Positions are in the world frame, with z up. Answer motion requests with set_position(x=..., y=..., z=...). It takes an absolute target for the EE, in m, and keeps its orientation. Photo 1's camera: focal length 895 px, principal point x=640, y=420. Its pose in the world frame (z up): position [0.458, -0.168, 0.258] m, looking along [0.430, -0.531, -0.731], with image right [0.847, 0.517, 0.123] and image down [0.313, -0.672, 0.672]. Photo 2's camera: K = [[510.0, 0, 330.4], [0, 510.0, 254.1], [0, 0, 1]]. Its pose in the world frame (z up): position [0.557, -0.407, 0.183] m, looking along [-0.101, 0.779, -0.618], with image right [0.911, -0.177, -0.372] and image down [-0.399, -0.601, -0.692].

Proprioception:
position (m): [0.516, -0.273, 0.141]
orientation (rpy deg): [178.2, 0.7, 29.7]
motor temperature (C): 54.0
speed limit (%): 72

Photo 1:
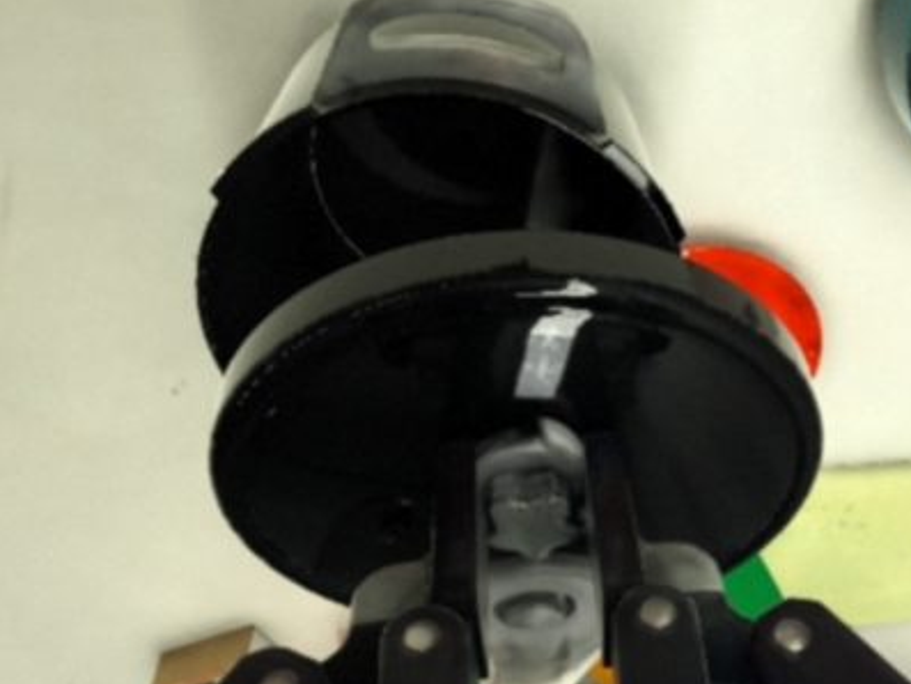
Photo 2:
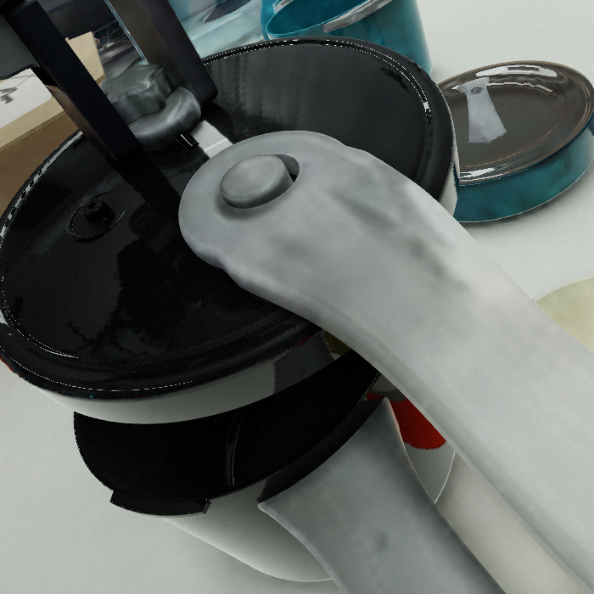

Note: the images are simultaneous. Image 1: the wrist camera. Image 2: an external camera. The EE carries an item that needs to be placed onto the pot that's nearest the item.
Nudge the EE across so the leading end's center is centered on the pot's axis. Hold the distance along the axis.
set_position(x=0.498, y=-0.275, z=0.141)
